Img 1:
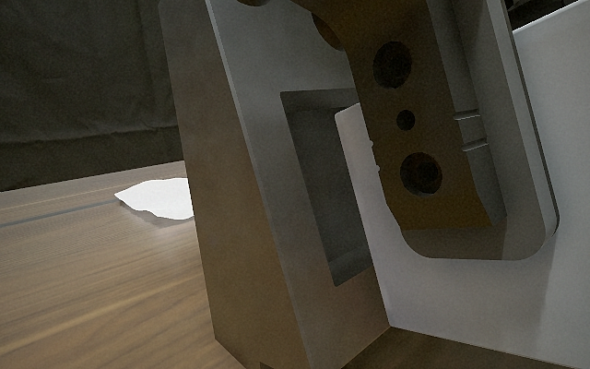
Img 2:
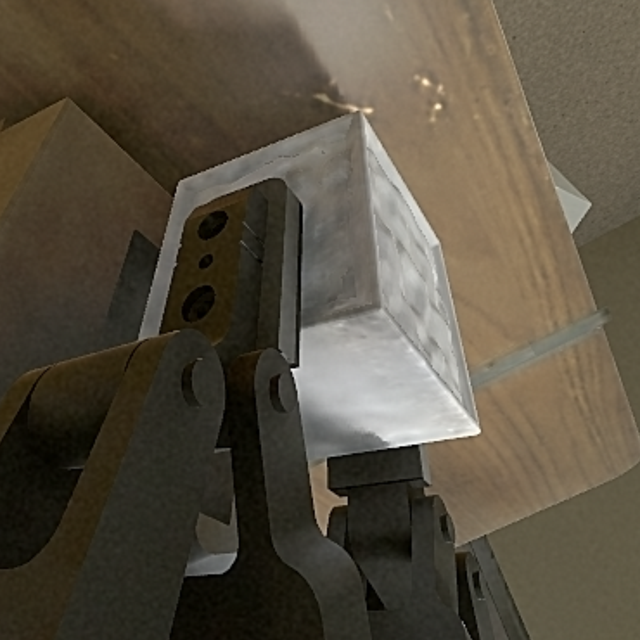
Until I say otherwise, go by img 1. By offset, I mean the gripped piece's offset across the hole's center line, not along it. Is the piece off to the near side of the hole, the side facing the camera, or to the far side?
far
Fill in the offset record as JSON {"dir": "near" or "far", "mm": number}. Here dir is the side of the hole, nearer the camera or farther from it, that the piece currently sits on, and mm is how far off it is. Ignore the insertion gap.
{"dir": "far", "mm": 3.0}
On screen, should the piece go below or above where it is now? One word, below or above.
above
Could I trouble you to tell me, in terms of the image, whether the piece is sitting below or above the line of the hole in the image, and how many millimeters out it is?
Below, 10.1 mm
